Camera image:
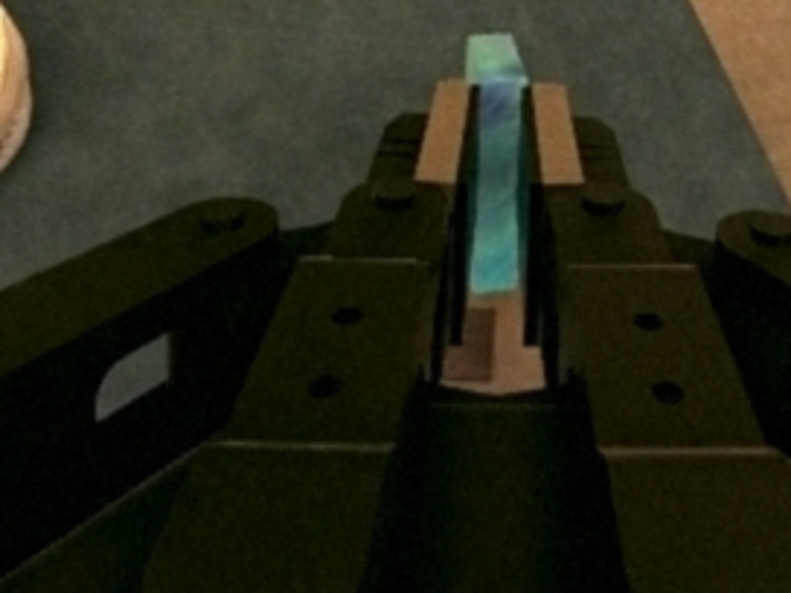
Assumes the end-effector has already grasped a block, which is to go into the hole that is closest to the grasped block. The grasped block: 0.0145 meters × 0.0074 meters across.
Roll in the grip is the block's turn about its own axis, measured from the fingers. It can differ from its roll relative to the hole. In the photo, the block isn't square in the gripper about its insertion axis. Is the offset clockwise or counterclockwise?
Counterclockwise

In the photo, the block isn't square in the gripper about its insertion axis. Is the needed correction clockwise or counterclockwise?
Clockwise

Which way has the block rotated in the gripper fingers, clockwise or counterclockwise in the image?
Counterclockwise

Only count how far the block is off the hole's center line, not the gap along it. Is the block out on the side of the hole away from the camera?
Yes

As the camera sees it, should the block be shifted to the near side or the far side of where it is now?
the near side

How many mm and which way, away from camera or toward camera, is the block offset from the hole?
4.9 mm away from the camera.

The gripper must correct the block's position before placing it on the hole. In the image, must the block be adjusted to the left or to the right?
To the left

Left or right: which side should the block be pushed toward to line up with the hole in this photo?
left

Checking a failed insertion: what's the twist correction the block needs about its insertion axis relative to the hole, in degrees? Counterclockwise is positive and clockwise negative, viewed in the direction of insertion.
-10°

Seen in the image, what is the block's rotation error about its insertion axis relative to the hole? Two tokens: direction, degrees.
anticlockwise 10

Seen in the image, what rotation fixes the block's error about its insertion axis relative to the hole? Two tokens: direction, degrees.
clockwise 10
